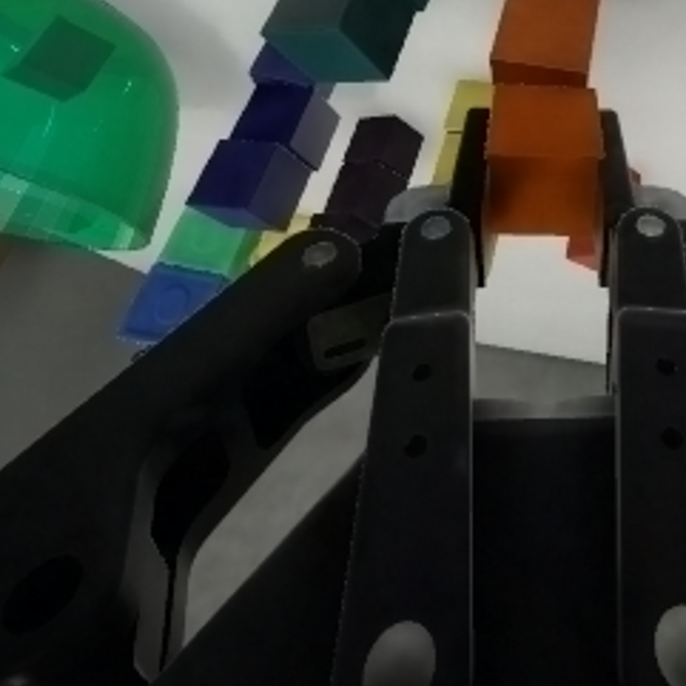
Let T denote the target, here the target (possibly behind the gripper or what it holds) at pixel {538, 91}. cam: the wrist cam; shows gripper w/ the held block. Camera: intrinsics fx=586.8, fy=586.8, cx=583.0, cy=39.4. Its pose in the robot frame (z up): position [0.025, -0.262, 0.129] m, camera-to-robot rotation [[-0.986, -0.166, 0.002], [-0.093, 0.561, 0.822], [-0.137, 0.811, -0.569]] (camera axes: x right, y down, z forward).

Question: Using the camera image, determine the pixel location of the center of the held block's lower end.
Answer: x=543, y=124

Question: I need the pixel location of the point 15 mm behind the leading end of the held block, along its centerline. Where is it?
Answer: x=542, y=165

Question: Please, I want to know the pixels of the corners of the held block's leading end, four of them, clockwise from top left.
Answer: x=493, y=82, x=597, y=86, x=587, y=161, x=492, y=158

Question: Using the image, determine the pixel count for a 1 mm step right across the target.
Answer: 3.7

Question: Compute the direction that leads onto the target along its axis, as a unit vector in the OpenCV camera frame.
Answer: [0.14, -0.81, 0.57]

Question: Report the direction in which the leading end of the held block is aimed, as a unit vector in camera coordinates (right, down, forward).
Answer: [-0.05, -0.53, 0.85]

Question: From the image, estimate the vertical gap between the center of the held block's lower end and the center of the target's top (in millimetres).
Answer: 9.4

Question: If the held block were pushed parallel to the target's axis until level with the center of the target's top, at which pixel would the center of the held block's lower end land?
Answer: x=549, y=92

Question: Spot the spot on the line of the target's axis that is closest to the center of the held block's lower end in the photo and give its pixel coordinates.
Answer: x=532, y=122

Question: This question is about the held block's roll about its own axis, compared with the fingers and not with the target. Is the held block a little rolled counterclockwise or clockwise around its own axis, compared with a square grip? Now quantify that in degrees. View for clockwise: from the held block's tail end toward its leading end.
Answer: 2 degrees clockwise

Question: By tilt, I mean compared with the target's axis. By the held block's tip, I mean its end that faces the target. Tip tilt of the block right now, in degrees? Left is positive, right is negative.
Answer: +7°

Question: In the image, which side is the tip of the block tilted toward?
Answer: Left

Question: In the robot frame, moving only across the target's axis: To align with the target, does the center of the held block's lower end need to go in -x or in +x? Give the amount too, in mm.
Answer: 2.9 mm +x

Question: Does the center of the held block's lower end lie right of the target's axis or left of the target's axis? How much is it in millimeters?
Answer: 2.9 mm right

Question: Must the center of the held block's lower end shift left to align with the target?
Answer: Yes

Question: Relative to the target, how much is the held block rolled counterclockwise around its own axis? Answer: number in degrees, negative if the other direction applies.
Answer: -1

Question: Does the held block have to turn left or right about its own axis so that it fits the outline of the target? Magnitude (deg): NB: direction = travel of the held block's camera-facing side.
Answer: 1 degree left

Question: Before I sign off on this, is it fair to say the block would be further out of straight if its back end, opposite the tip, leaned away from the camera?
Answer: No

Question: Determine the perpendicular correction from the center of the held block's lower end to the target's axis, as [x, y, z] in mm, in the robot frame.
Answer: [2.9, 0.3, 0.0]

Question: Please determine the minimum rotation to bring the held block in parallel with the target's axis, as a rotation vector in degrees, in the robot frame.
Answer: [-24, 8, 0]

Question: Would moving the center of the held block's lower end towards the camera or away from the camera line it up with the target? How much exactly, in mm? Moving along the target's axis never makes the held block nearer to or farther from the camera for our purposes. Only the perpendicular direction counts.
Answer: 0.5 mm away
